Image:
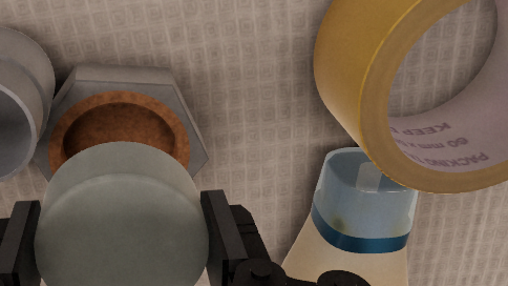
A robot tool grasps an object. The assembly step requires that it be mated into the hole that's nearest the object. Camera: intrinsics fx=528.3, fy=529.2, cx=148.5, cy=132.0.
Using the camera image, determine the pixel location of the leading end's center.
(121, 211)
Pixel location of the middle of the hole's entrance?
(119, 155)
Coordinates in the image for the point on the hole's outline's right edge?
(178, 153)
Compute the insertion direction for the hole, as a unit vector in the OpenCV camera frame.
[-0.06, -0.47, 0.88]
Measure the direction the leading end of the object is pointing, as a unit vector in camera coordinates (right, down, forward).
[-0.06, -0.41, 0.91]
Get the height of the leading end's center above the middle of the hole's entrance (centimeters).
6.4
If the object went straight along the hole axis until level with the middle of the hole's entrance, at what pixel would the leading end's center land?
(119, 123)
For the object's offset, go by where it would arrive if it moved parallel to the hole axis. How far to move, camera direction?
16 mm away from the camera.
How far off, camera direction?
16 mm too close to the camera.
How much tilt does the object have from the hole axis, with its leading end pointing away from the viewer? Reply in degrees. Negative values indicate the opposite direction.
4
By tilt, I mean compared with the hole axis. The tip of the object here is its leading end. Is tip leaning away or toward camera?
away
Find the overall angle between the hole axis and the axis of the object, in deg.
4
